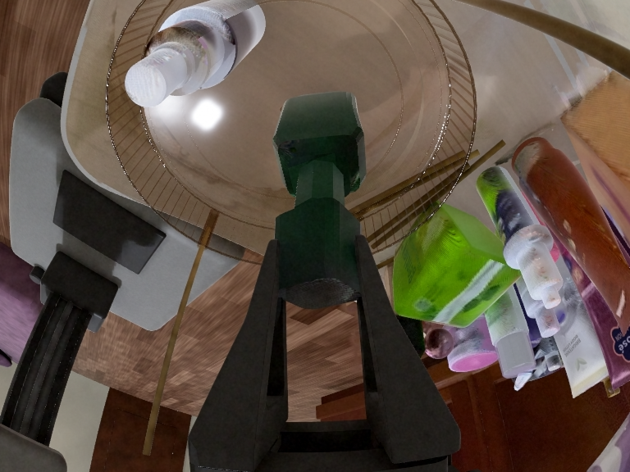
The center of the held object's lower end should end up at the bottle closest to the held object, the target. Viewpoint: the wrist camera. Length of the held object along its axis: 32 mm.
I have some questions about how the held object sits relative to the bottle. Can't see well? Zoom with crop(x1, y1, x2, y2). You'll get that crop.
crop(230, 130, 400, 300)
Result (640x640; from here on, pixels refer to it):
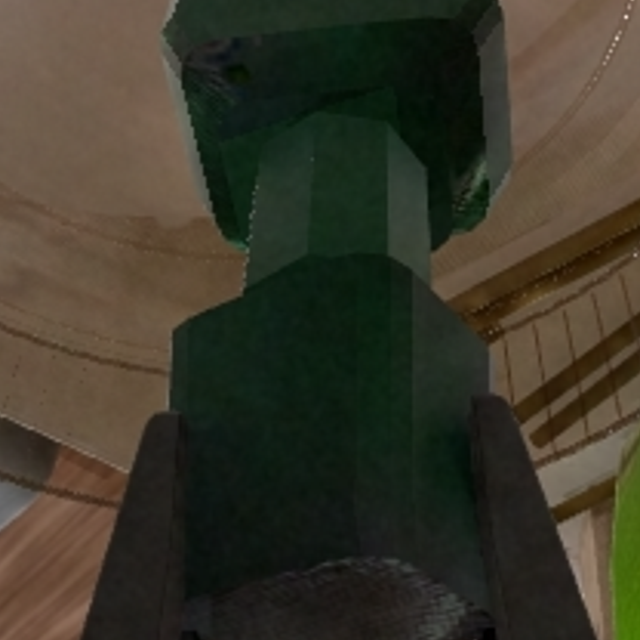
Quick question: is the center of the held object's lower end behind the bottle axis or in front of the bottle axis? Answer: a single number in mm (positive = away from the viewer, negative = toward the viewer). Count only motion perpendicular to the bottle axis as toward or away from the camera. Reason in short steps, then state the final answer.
Leading end at (334, 352), bottle at (333, 331)
Gap along the axis ≈ 6.5 mm
Pushed straight on, it lands at (335, 313)
Its miss has a component of 18.1 px toward the viewer
Scale that way ≈ 6.35 px/mm
Offset = 18.1 / 6.35 = 2.9 mm
Final answer: -2.9
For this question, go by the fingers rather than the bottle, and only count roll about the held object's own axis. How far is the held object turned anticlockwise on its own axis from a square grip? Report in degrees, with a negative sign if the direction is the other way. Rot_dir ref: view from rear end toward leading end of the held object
31
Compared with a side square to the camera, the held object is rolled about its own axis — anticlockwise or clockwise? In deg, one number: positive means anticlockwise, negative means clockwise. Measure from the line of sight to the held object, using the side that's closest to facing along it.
34
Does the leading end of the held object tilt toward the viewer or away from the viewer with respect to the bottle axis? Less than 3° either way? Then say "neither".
toward
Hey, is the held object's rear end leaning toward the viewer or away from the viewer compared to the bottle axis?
away
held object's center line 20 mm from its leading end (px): (333, 514)
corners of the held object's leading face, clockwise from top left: (147, 335), (379, 237), (512, 370), (298, 442)
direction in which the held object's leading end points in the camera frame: [0.01, -0.85, 0.52]
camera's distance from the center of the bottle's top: 14.2 cm
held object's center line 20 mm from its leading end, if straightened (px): (328, 491)
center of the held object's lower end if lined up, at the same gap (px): (331, 370)
